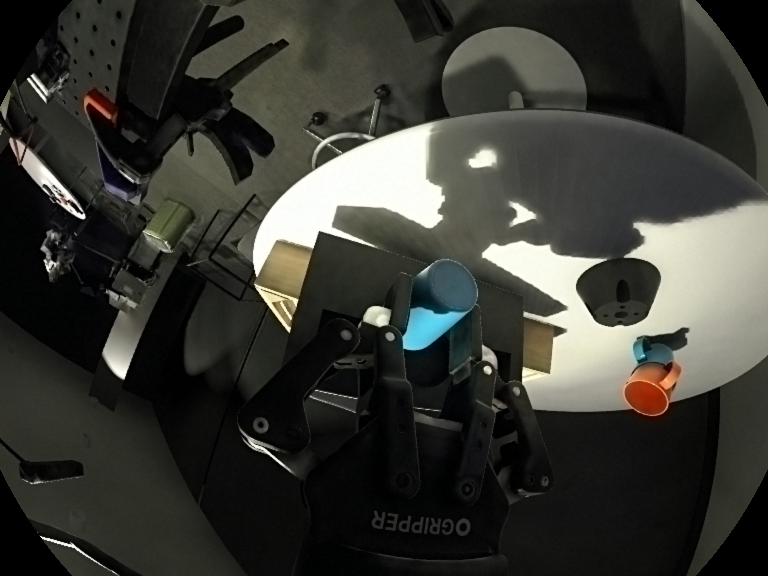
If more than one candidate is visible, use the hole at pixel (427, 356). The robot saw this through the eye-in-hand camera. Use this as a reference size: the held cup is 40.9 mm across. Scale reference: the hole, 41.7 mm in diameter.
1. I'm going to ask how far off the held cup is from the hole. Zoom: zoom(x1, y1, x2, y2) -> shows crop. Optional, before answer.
zoom(270, 180, 500, 410)
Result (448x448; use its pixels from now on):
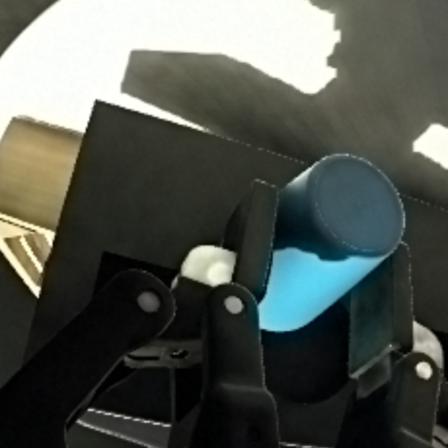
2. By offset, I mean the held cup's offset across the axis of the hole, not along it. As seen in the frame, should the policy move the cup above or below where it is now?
Below
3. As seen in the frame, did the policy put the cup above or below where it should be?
Above
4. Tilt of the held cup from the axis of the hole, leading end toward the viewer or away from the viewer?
toward
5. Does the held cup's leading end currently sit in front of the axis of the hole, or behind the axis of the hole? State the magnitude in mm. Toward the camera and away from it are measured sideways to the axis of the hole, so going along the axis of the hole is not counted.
in front, 4 mm
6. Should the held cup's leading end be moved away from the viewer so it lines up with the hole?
yes
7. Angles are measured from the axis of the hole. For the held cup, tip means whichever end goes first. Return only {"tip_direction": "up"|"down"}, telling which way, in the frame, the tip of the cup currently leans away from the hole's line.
{"tip_direction": "down"}
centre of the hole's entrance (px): (306, 343)
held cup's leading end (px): (273, 272)
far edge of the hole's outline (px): (353, 321)
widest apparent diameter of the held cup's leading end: 122 px
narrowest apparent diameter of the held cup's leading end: 104 px
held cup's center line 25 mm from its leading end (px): (308, 244)
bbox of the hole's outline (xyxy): [249, 284, 358, 403]
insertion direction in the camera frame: [-0.31, 0.33, 0.89]
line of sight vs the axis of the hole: 27°
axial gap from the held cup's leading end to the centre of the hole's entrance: 6 mm
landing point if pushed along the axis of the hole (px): (266, 276)
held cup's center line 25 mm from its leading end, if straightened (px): (307, 252)
